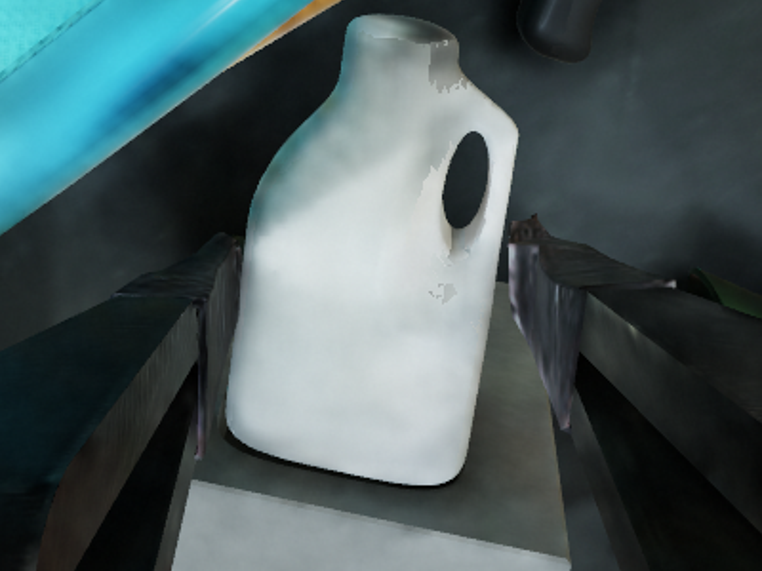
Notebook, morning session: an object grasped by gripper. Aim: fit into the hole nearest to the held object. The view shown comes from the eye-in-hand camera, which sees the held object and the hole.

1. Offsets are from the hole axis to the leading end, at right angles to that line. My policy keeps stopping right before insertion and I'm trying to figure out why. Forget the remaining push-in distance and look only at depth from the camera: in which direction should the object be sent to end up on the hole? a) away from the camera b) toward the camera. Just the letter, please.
a
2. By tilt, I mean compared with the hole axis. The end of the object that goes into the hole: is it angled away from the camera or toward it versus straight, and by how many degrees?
Toward the camera, 3°
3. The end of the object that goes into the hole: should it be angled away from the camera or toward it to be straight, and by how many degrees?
Away from the camera, 3°
